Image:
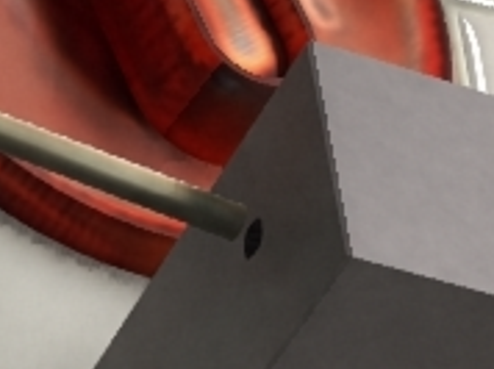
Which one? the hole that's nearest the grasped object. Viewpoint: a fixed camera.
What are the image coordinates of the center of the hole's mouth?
[253, 238]
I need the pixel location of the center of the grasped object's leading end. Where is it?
[238, 223]
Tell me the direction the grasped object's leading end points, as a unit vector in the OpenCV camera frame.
[0.89, 0.31, 0.34]
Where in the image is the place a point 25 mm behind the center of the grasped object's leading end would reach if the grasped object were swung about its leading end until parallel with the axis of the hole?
[55, 174]
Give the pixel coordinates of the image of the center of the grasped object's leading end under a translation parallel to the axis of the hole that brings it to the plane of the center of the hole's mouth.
[263, 230]
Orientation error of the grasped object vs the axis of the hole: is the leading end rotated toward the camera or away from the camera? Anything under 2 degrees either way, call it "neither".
toward
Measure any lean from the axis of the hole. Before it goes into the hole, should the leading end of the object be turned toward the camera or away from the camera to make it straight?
away
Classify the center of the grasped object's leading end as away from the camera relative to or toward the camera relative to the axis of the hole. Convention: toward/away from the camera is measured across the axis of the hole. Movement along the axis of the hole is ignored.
toward
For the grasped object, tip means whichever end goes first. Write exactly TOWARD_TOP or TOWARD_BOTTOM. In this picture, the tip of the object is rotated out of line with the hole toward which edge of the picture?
TOWARD_BOTTOM
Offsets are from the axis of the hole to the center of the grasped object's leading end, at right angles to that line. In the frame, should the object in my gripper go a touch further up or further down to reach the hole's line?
down
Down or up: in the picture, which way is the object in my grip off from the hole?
up
